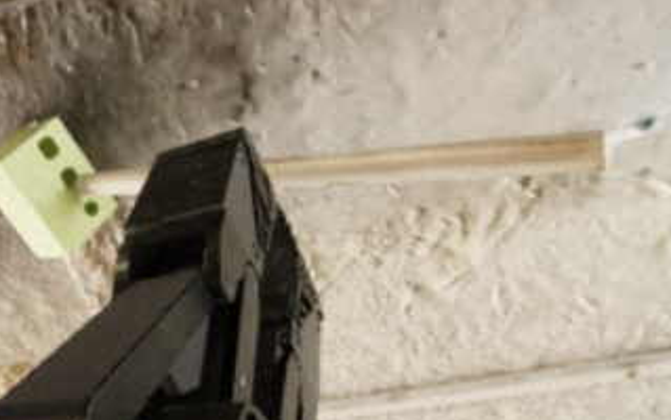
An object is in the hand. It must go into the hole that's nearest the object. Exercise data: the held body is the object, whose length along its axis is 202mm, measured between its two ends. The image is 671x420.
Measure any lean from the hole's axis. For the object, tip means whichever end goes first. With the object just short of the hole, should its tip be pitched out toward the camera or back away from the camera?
Back away from the camera

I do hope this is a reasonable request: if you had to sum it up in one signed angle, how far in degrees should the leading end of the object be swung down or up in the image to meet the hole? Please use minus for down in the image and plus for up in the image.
-5°

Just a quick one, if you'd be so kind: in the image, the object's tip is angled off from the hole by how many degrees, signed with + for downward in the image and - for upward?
-5°

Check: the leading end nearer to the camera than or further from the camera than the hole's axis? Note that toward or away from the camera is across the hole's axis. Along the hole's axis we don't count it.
Further
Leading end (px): (82, 184)
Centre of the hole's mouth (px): (70, 178)
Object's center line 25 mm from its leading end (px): (116, 182)
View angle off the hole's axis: 33 degrees
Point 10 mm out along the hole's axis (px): (81, 176)
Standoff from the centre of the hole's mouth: 6.5 mm
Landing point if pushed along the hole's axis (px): (75, 186)
